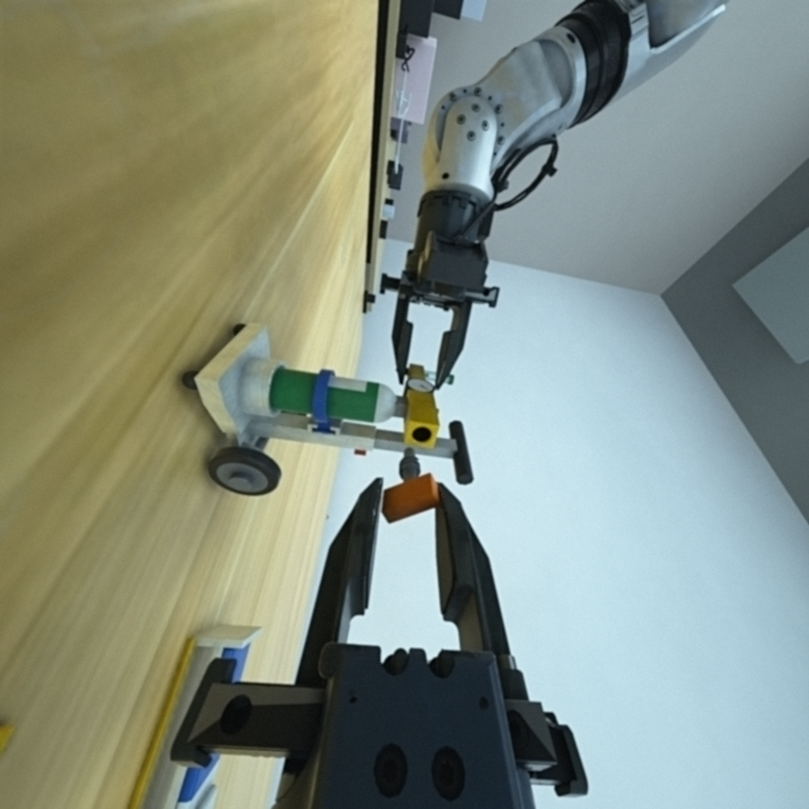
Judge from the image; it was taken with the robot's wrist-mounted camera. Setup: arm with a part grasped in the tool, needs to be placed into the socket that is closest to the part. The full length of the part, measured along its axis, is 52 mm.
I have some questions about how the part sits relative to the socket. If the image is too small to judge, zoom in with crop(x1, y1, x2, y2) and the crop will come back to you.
crop(370, 410, 470, 510)
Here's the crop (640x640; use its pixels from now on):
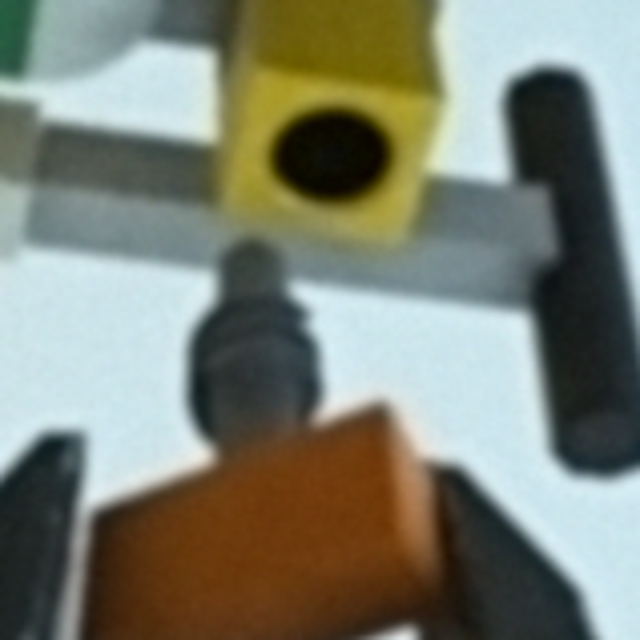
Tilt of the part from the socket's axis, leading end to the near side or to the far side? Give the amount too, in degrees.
far side, 9°
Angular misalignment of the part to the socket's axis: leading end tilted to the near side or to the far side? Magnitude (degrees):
far side, 9°
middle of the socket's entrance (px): (331, 159)
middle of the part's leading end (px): (252, 246)
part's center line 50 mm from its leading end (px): (258, 618)
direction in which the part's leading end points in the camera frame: [0.01, -0.38, 0.93]
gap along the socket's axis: 14 mm
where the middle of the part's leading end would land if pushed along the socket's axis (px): (250, 160)
